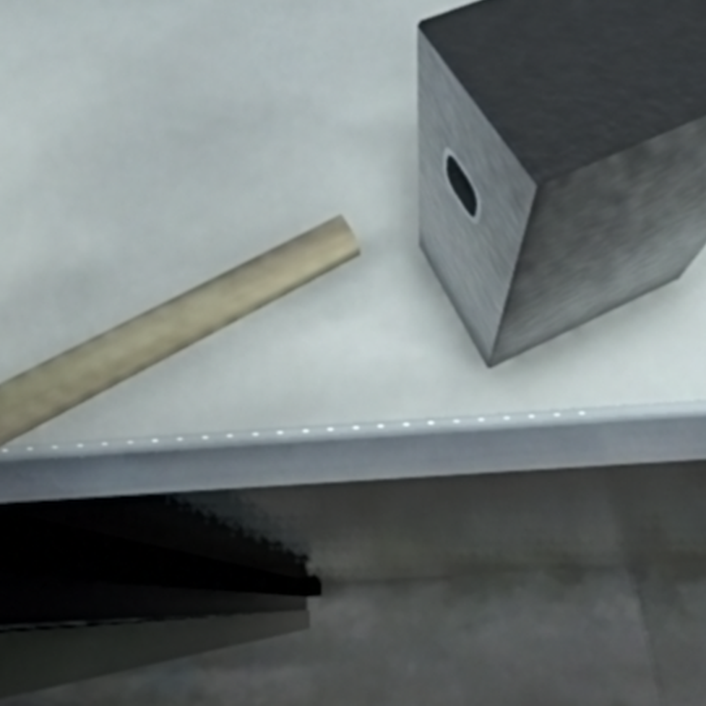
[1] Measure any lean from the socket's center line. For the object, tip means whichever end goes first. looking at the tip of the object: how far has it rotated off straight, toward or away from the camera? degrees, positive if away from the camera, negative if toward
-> +3.2°
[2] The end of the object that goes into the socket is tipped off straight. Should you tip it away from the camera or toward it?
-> toward
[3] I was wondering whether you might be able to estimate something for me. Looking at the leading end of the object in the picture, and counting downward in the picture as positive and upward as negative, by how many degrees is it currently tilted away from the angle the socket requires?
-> -4.0°
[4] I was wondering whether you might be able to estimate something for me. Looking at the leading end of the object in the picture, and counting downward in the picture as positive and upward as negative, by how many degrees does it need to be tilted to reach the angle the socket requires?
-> +4.0°
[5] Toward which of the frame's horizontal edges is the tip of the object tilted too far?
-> Toward the top edge
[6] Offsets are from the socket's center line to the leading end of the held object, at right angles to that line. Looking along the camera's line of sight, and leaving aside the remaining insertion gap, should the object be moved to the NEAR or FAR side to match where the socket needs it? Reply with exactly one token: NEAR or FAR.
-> FAR
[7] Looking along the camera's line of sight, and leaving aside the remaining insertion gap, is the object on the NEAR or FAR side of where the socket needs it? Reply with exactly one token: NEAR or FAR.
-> NEAR
